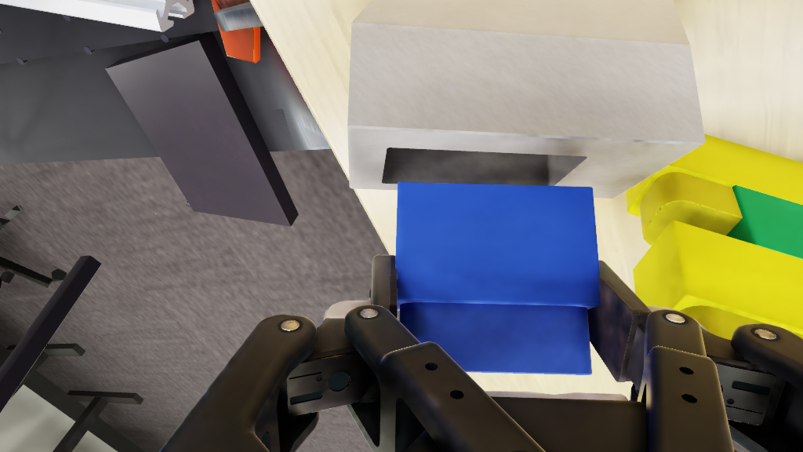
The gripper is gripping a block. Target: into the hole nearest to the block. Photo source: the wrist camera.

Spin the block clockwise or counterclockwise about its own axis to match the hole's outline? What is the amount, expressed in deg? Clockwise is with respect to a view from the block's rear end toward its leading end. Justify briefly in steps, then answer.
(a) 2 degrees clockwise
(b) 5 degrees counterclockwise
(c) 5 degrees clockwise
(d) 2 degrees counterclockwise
Across its leading end, its midline runs from [397, 197] to [576, 201]
Matched to the hole, that would run from [397, 194] to [574, 204]
So it's rolled about 5° counterclockwise
Final answer: c
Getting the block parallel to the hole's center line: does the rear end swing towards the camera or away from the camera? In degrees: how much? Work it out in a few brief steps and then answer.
If it were straight, the block would be seen about 73° from end-on
It's seen about 72° from end-on
Its rear end leans 73 - 72 = 1° towards the camera, so its leading end points away from the camera
Final answer: away, 1 degree
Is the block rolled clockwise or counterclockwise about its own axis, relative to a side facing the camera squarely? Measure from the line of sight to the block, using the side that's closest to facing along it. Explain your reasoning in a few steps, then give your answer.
Across its leading end, its midline runs from [397, 197] to [576, 201]
Square to the camera, that would run from [398, 202] to [581, 196]
So it's rolled about 10° clockwise
Final answer: clockwise
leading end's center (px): [487, 199]
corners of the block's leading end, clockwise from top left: [397, 181], [593, 186], [562, 214], [397, 210]
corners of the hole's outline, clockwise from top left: [387, 147], [588, 156], [549, 189], [381, 183]
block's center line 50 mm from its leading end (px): [490, 345]
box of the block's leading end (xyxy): [397, 181, 593, 214]
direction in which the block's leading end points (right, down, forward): [0.02, -0.96, 0.27]
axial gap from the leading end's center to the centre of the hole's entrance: 10.0 mm
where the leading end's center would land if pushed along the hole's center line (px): [486, 172]
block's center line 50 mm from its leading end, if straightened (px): [492, 345]
